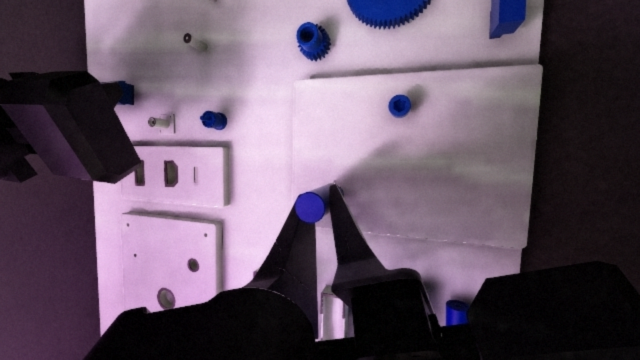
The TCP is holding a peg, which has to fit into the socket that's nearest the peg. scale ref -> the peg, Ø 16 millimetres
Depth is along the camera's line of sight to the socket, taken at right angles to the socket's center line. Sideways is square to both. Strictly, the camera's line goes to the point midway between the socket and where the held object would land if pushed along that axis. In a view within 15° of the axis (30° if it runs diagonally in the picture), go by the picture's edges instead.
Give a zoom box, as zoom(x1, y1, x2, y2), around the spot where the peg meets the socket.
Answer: zoom(290, 130, 390, 230)
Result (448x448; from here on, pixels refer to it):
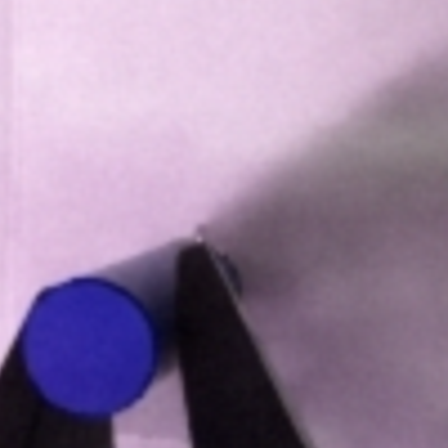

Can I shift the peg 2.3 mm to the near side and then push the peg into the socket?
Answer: No. That move goes the wrong way. Swing the peg's rear end 2 degrees to the far side, pivoting on its leading end. Shift the peg 2.3 mm to the far side. Then push it straight in.
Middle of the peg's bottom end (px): (187, 292)
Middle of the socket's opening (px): (189, 291)
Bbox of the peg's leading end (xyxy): [136, 239, 239, 345]
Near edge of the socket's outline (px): (235, 269)
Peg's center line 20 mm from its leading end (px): (153, 311)
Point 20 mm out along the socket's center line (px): (152, 309)
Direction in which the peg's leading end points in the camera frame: [0.27, -0.08, 0.96]
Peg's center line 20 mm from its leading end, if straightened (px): (148, 311)
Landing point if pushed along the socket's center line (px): (201, 285)
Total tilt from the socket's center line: 2 degrees
